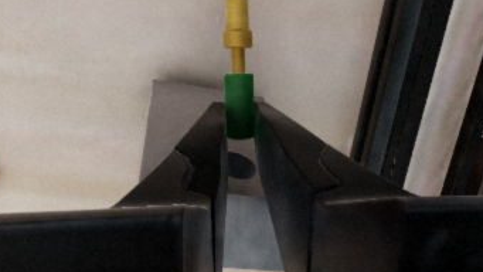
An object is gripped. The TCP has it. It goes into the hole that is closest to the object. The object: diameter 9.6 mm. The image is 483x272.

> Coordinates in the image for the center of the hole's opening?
(236, 164)

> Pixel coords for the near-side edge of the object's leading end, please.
(237, 140)

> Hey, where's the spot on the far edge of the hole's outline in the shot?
(239, 153)

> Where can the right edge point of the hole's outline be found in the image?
(256, 171)

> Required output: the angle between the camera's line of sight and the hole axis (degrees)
57 deg

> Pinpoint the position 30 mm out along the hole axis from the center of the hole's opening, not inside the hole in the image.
(259, 82)

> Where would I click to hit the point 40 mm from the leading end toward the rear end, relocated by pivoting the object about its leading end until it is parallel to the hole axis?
(273, 16)

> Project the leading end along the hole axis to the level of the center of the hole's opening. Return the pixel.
(231, 167)

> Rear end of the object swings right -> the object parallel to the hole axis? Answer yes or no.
Yes

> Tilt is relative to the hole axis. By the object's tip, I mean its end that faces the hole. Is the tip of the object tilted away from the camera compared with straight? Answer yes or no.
no

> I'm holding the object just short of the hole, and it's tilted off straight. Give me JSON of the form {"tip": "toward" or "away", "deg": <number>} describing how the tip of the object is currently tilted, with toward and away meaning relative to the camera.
{"tip": "toward", "deg": 14}

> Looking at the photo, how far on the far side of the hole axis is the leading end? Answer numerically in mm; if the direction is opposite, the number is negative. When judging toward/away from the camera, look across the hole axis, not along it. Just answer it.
-2.5

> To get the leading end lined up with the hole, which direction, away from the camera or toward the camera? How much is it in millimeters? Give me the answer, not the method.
Away, 2.5 mm

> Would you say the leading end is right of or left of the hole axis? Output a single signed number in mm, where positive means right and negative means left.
-1.2

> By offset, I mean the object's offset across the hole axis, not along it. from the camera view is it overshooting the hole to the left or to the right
to the left

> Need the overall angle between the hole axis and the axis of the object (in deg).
22 deg
